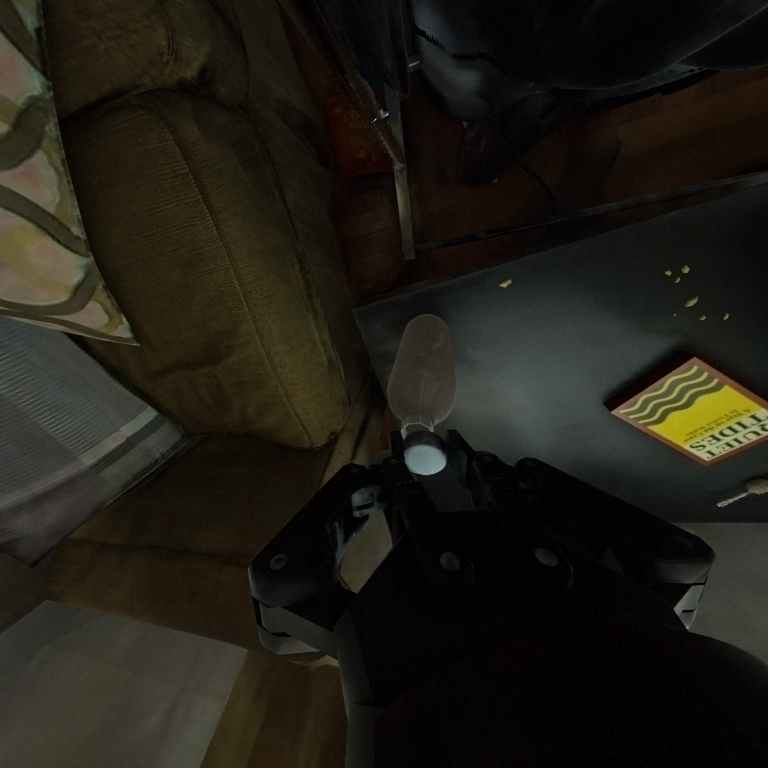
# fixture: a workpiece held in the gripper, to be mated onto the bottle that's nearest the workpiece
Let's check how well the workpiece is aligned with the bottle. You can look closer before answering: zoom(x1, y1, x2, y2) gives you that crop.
zoom(370, 390, 470, 490)
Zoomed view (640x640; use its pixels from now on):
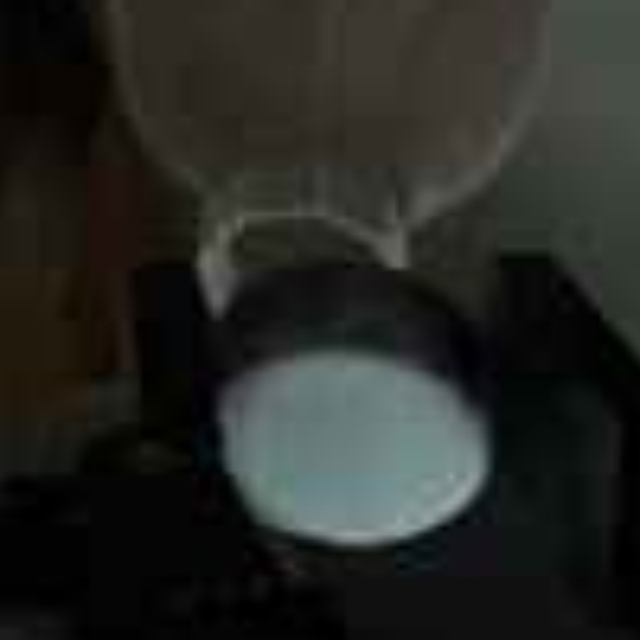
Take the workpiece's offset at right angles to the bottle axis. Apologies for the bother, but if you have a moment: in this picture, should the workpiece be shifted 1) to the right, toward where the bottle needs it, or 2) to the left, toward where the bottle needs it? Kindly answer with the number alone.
2
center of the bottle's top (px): (301, 283)
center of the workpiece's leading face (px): (344, 360)
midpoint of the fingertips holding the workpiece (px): (337, 338)
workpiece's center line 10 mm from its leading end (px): (342, 429)
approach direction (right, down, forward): [0.17, -0.54, 0.82]
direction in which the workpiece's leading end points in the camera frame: [0.17, -0.51, 0.85]
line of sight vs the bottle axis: 45°
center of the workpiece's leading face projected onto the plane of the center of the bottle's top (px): (348, 284)
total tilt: 3°
